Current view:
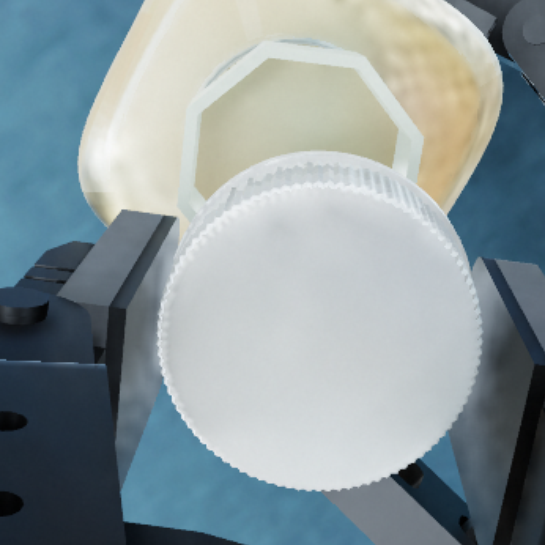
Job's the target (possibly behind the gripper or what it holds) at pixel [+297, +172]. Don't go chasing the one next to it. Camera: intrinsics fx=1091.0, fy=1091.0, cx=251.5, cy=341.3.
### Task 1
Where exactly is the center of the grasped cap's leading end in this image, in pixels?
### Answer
[318, 301]
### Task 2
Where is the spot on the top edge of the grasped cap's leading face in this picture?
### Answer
[321, 149]
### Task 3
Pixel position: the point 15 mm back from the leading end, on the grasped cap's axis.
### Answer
[318, 338]
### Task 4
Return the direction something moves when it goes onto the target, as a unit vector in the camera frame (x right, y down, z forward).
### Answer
[0.01, -0.30, 0.95]
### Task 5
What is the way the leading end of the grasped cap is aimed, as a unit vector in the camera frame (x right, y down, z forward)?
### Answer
[0.06, -0.30, 0.95]
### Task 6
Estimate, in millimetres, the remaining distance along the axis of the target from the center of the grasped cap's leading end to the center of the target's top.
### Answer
Can't tell exactly from nearly end-on: roughly 0 to 13 mm. A side view would settle it.
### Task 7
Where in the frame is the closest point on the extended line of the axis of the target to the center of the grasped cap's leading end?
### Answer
[299, 179]
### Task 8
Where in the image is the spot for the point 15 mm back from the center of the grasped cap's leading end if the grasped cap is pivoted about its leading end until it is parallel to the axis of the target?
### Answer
[325, 337]
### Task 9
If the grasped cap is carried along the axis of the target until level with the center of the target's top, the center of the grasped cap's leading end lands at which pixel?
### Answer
[316, 291]
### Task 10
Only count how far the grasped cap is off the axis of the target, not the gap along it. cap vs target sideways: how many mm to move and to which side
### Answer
2.6 mm, left
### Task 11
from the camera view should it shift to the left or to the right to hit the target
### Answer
to the left
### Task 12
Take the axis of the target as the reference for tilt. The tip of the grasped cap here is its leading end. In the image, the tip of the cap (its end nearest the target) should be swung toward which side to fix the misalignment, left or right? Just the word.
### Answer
left
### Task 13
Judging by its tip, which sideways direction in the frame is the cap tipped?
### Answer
Right
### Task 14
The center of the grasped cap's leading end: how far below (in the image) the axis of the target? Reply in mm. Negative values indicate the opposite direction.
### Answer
15.0
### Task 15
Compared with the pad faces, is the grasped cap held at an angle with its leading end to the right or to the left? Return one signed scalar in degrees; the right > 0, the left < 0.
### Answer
0
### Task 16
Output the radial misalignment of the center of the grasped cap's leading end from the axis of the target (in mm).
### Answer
15.3 mm
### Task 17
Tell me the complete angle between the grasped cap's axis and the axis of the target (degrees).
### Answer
3°
